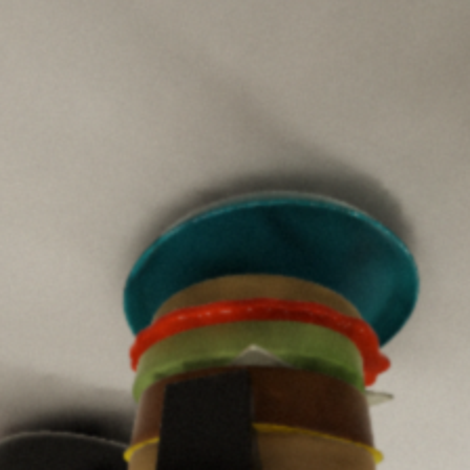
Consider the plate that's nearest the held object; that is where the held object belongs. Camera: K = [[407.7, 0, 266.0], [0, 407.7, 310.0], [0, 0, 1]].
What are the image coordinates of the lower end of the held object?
[261, 333]

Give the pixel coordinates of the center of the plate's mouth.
[273, 318]

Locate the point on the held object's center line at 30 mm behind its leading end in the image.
[258, 420]

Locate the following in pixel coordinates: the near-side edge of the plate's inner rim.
[266, 204]

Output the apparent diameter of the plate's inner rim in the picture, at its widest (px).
287 px

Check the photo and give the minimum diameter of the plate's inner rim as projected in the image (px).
176 px

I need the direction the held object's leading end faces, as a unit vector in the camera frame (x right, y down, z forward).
[0.02, -0.84, 0.54]

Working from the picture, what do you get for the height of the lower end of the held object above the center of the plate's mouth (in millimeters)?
5.4 mm

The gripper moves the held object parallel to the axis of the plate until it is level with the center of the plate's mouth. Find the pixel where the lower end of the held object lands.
[260, 321]

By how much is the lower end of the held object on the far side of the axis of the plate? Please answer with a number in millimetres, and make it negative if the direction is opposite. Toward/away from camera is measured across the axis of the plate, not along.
+1.0

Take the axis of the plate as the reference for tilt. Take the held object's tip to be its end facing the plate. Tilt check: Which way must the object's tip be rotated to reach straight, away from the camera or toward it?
The tip must be rotated 5° away from the camera.

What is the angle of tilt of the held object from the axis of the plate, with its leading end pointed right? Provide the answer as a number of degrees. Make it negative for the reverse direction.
+5

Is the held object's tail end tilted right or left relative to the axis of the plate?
Left

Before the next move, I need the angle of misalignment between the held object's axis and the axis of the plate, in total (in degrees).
7 deg
